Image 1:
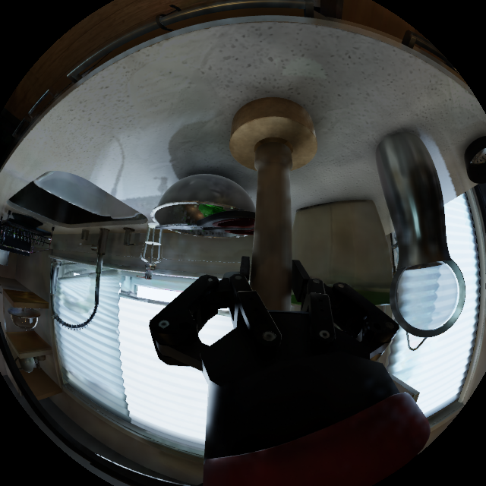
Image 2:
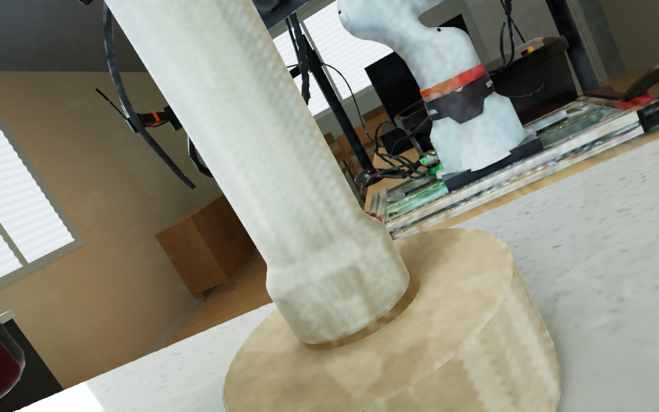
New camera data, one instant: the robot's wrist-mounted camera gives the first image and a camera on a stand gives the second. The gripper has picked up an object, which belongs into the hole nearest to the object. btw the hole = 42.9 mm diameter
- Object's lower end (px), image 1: (273, 152)
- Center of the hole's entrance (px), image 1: (273, 149)
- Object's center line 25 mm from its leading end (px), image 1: (273, 170)
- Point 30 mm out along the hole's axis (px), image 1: (274, 171)
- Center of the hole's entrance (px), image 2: (358, 305)
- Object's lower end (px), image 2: (353, 305)
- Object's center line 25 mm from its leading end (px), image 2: (314, 236)
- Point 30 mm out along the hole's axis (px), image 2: (313, 224)
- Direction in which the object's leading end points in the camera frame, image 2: [0.48, 0.86, 0.16]
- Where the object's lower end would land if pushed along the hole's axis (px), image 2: (356, 310)
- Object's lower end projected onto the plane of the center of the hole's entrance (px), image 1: (273, 151)
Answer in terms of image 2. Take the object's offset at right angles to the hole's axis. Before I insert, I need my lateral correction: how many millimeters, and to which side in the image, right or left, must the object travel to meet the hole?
1.3 mm, right
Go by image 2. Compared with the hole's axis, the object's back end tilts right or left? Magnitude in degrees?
1 deg left
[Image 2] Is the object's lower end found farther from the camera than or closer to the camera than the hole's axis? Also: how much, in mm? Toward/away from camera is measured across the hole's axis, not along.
2.6 mm closer
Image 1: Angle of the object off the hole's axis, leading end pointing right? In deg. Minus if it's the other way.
1
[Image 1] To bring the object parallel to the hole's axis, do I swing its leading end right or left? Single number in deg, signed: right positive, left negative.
-1
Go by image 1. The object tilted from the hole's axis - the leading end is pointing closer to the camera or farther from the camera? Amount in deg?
1 deg farther
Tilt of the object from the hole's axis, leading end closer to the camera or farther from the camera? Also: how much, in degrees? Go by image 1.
1 deg farther
